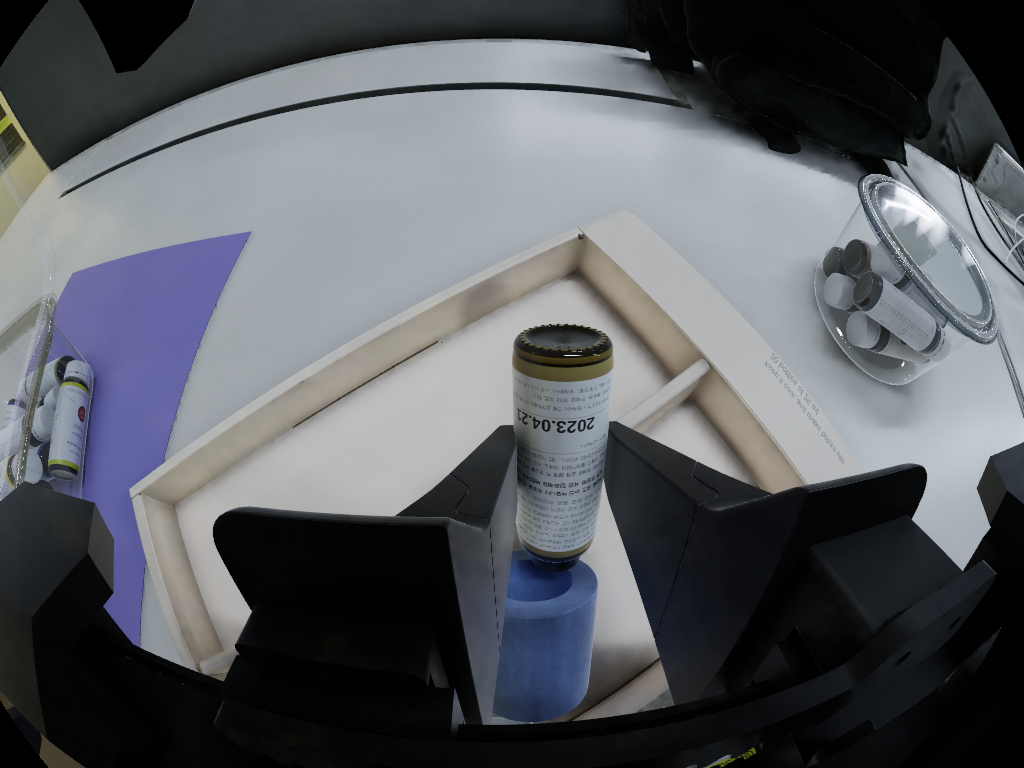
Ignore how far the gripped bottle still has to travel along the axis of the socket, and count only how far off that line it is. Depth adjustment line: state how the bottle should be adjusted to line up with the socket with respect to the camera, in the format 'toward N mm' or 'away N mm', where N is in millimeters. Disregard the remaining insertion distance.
toward 10.8 mm
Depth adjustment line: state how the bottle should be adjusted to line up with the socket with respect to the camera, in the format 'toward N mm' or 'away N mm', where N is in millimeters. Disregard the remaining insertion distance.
toward 10.8 mm
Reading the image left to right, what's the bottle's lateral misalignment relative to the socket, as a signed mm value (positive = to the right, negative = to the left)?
+7.1 mm
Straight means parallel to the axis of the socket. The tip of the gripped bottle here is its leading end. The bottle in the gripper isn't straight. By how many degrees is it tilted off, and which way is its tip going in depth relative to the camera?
20°, tip away from the camera
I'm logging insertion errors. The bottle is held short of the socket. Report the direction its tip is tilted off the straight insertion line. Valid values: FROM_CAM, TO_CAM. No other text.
FROM_CAM
